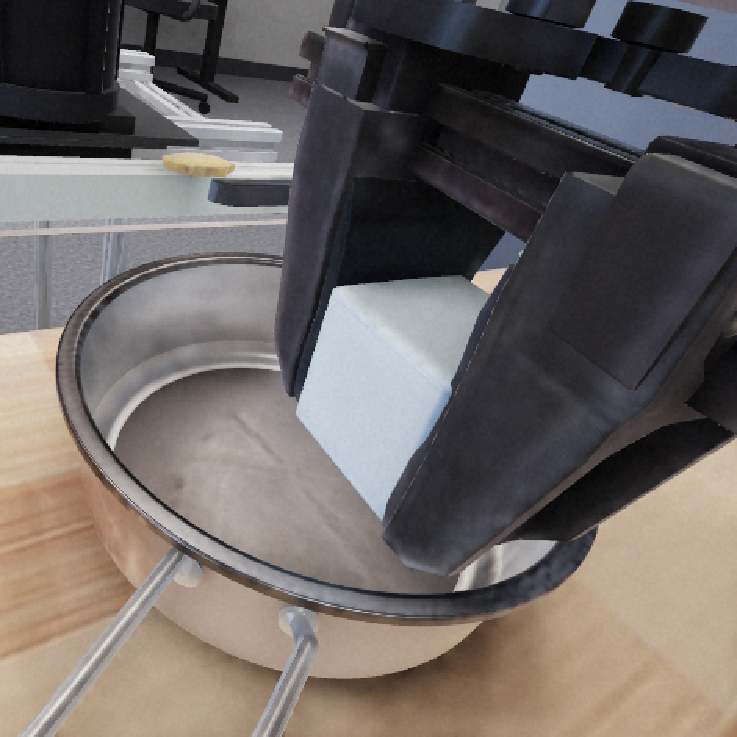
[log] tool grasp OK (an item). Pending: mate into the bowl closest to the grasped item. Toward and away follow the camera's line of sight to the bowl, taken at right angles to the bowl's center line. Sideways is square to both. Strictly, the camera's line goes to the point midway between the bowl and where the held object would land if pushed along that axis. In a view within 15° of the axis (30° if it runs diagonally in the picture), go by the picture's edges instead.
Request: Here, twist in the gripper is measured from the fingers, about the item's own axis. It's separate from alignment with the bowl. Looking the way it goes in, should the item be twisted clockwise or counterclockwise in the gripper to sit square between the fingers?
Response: It should be twisted clockwise in the gripper.

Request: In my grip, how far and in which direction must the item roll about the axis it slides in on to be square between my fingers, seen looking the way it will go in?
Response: 5° clockwise

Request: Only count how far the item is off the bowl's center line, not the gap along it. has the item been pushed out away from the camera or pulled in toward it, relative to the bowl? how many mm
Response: pulled in toward the camera, 15.4 mm

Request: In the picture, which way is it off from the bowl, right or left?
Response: right

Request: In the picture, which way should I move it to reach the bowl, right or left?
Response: left

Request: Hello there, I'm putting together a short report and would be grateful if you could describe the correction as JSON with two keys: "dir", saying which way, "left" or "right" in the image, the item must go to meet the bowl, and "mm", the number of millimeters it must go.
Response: {"dir": "left", "mm": 15.0}

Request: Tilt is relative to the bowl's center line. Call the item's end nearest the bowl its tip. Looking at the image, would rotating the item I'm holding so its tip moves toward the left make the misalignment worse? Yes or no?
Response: No

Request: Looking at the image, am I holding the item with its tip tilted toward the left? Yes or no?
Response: No

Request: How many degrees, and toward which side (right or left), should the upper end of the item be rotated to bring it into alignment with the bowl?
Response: 2° to the right
